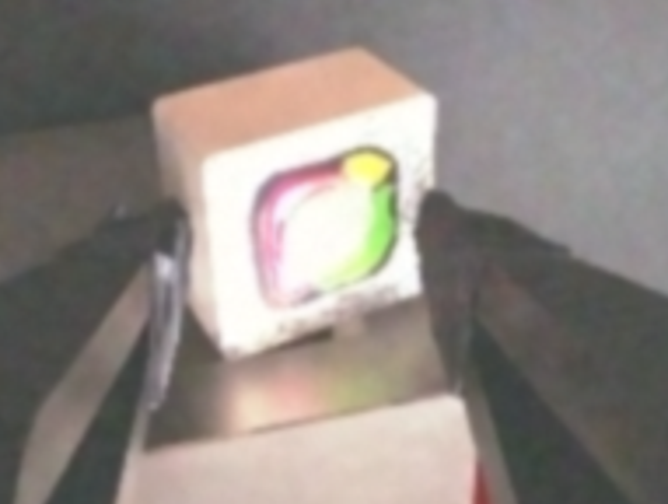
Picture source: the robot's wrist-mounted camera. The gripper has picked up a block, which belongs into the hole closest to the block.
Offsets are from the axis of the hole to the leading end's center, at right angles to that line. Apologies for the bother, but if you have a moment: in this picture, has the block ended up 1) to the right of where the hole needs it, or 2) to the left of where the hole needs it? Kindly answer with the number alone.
1
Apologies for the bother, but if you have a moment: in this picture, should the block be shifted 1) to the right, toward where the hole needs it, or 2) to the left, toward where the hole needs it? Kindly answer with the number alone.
2
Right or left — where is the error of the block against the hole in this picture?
Right
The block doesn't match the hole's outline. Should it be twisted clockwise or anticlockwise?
clockwise
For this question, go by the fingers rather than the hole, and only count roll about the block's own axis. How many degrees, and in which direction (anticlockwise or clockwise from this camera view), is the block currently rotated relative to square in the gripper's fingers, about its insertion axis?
26°, anticlockwise
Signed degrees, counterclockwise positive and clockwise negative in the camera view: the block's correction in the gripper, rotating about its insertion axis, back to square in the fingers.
-26°
